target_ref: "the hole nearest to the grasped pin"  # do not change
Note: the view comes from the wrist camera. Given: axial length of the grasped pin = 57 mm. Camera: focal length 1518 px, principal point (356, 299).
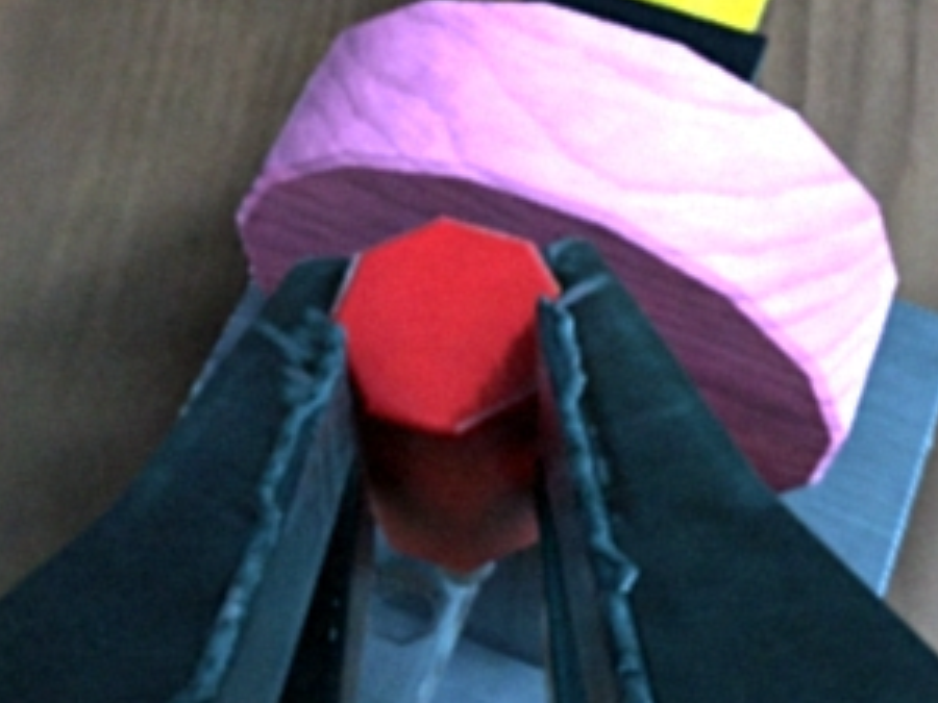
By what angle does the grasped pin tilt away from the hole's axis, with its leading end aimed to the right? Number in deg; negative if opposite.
1

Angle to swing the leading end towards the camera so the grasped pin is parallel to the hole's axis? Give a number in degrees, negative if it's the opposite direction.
0

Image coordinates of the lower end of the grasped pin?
(465, 575)

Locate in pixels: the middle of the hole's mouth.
(401, 598)

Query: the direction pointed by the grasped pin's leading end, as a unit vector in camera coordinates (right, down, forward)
[0.08, 0.45, 0.89]

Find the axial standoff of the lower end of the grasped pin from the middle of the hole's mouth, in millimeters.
6 mm

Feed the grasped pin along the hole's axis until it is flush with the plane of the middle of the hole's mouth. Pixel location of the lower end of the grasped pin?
(465, 594)

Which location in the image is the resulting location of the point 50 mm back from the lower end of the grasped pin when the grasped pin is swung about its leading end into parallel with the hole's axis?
(466, 361)
